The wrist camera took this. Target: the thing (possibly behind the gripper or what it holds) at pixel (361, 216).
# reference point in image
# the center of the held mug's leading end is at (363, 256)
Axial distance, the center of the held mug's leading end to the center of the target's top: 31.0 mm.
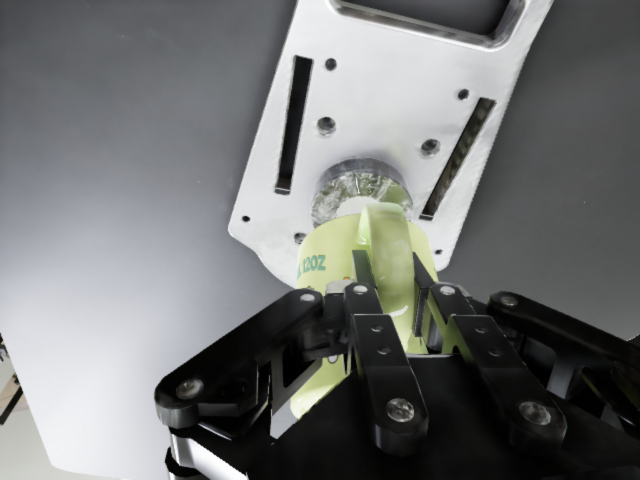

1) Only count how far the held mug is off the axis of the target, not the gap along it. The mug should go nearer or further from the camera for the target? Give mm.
Nearer, 8 mm.
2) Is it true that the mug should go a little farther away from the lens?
No
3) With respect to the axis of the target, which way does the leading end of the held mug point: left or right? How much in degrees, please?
0 degrees
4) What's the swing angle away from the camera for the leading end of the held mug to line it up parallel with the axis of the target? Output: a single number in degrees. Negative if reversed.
+8
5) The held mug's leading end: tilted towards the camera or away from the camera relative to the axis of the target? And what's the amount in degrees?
8 degrees towards
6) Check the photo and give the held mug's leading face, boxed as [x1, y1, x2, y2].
[298, 211, 430, 291]
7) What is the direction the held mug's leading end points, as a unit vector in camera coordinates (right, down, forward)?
[0.01, -0.78, 0.63]
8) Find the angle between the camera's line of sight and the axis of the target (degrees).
40
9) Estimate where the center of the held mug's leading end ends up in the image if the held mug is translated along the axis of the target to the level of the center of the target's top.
(361, 225)
